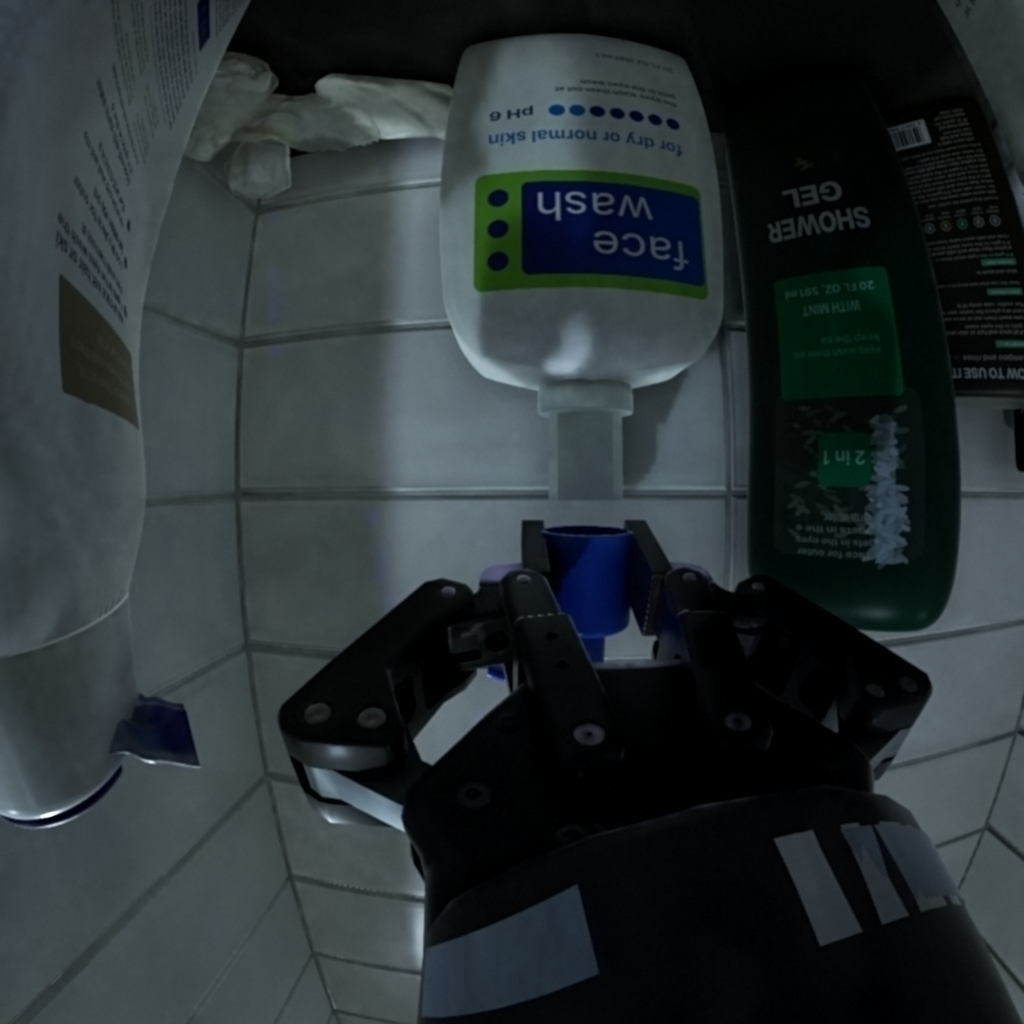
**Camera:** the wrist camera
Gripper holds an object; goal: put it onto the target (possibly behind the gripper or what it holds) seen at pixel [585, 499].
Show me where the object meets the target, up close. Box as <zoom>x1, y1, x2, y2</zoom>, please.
<zoom>500, 460, 750, 710</zoom>
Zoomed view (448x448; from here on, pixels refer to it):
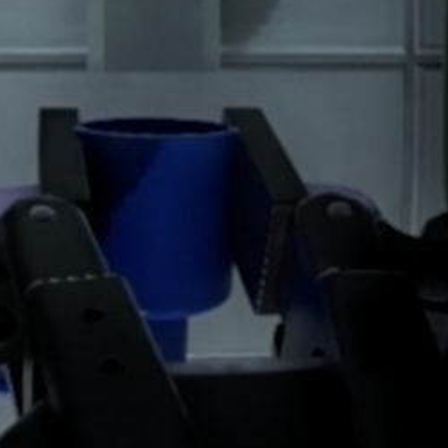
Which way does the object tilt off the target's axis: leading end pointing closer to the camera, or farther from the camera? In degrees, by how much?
Closer, 2°
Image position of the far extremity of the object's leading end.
(155, 116)
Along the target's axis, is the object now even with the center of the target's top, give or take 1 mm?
No
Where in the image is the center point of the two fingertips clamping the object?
(145, 157)
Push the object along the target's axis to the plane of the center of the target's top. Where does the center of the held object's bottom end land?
(155, 72)
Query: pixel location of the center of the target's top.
(153, 70)
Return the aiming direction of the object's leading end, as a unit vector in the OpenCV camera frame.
[0.00, -1.00, -0.08]
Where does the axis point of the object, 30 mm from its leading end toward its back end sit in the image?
(151, 290)
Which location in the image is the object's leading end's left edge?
(68, 124)
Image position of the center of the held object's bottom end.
(155, 125)
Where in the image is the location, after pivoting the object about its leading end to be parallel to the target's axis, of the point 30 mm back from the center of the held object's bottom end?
(153, 291)
